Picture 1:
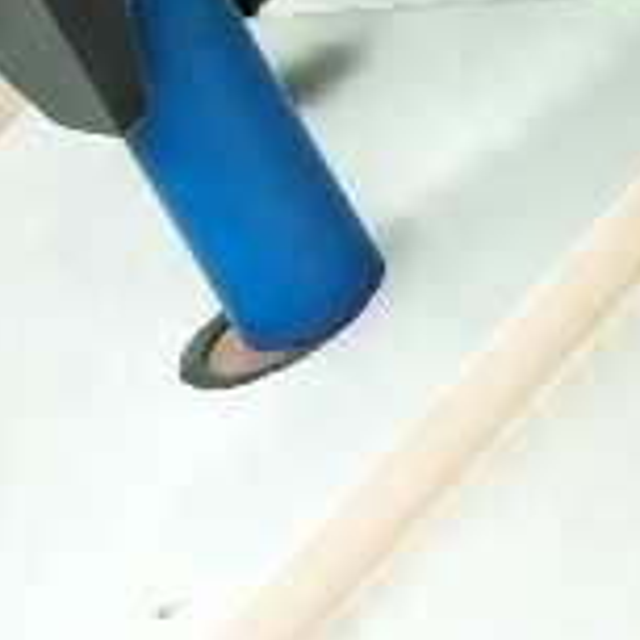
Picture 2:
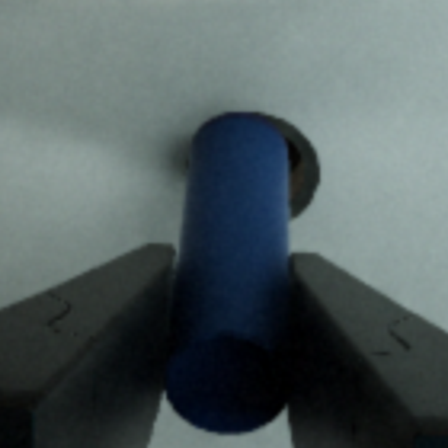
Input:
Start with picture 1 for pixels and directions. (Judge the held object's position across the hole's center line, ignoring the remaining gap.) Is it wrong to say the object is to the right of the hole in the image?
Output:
No
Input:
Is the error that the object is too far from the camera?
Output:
No
